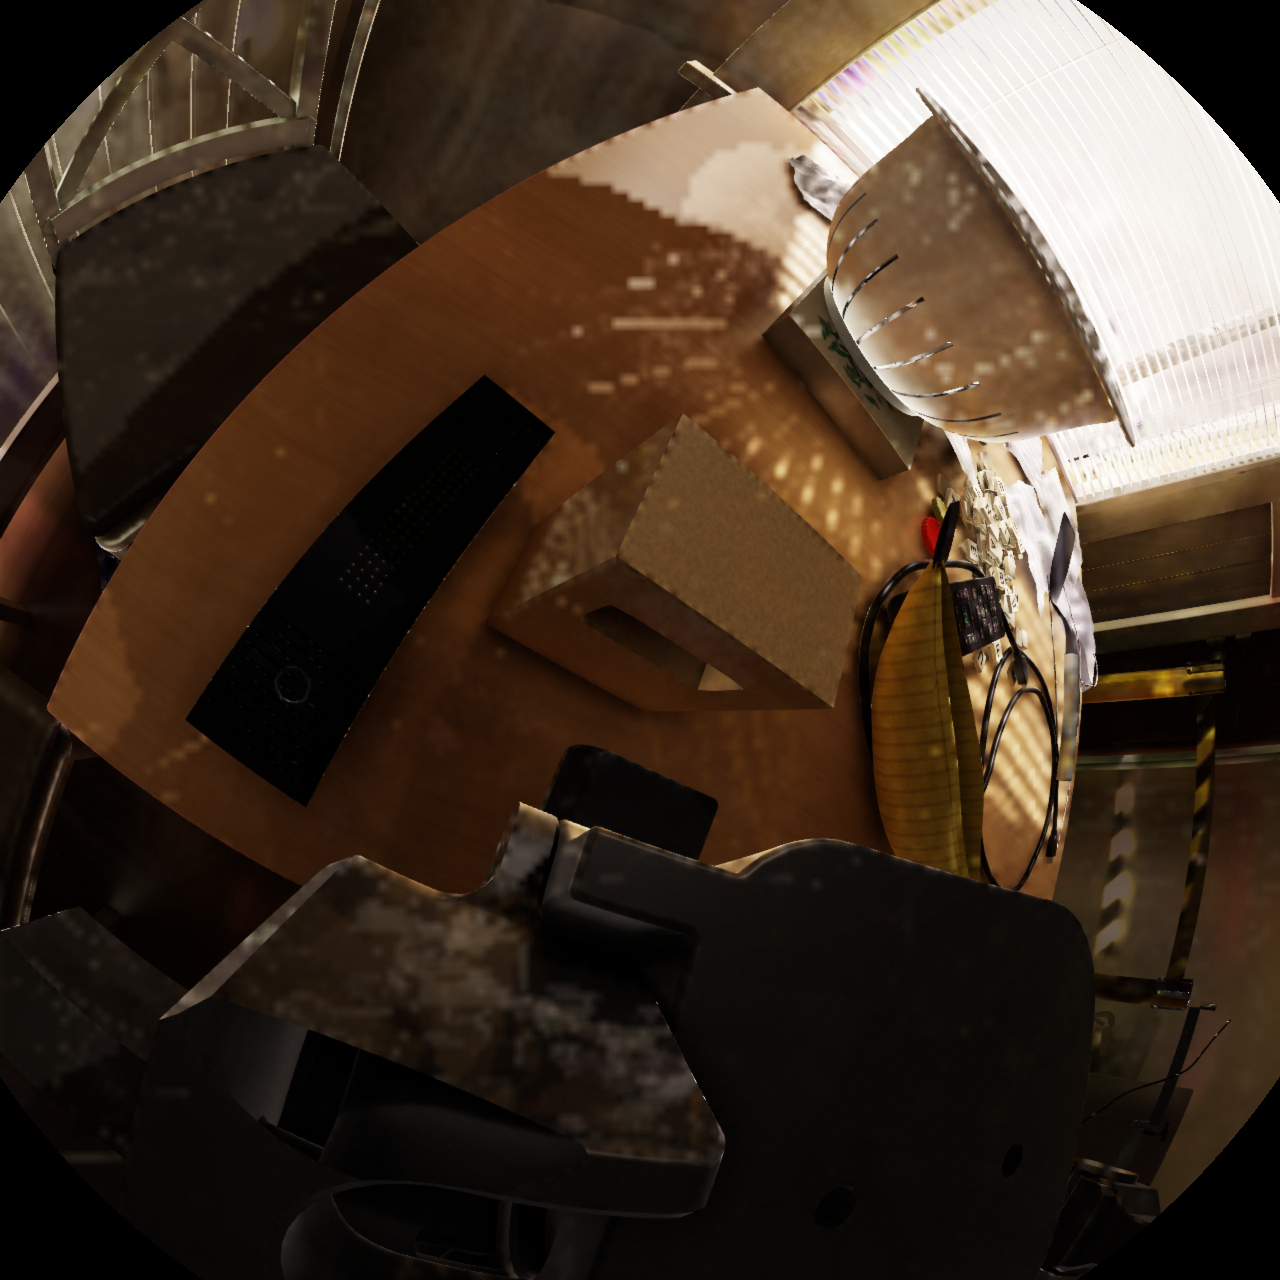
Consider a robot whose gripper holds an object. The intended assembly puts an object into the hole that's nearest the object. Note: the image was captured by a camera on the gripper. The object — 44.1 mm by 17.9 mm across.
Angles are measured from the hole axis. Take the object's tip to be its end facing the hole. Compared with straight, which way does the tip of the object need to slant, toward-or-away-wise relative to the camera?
Away from the camera

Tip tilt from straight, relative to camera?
3° toward the camera.

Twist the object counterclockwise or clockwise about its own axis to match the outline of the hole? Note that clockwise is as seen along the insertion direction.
counterclockwise

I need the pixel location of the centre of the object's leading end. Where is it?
[647, 771]

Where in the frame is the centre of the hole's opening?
[662, 653]

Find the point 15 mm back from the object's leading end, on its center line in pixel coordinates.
[626, 824]

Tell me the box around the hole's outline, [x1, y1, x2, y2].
[574, 603, 747, 691]

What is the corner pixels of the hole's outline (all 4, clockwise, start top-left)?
[574, 617], [613, 603], [747, 689], [699, 691]

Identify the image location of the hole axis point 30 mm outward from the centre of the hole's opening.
[623, 754]

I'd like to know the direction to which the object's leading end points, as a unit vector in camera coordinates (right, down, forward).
[0.36, -0.89, 0.29]

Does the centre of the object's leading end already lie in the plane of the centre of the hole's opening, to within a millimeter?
no

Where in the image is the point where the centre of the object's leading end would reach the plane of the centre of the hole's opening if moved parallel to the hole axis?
[687, 662]
